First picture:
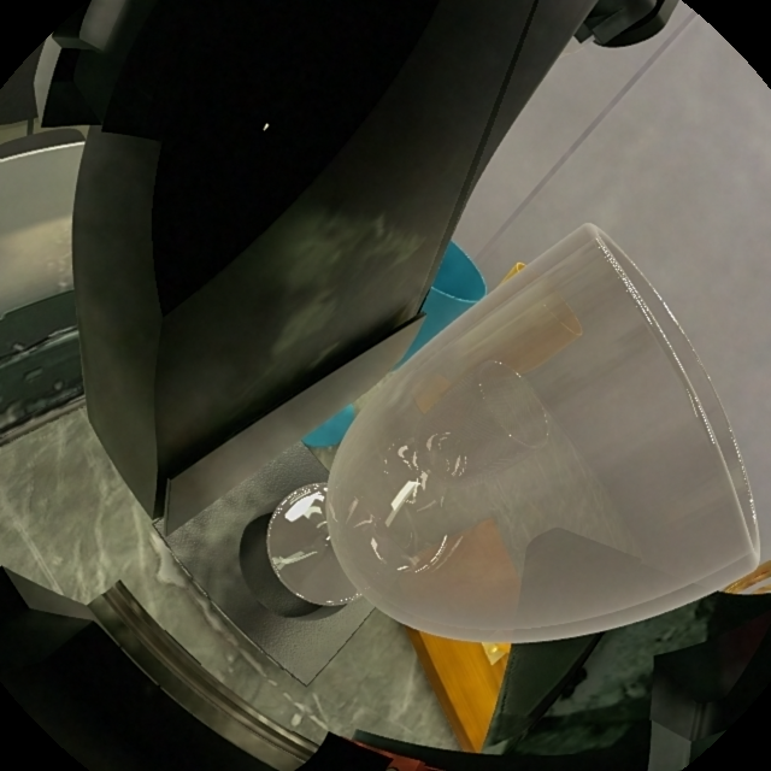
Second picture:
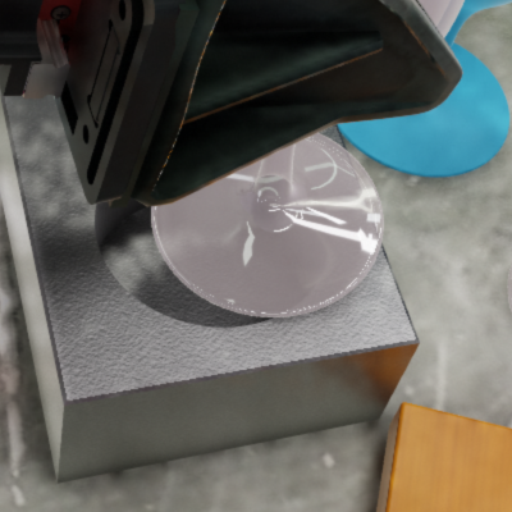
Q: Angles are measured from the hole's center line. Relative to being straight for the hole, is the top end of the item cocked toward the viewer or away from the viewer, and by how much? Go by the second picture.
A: Toward the viewer, 3°
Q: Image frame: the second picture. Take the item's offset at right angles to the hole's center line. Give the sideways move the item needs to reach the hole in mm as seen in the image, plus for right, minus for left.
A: -14 mm
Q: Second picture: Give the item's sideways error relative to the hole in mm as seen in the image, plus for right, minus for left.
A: +14 mm
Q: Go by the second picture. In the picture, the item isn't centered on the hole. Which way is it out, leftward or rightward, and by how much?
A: Rightward, 14 mm
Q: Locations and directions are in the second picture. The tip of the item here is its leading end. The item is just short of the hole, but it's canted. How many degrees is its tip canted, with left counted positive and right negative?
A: -4°
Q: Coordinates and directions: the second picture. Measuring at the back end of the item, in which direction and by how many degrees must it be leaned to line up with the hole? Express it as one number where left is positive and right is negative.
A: -4°
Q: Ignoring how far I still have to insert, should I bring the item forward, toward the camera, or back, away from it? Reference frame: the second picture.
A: I should bring it forward.
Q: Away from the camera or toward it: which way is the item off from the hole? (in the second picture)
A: away
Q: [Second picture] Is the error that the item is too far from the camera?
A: Yes
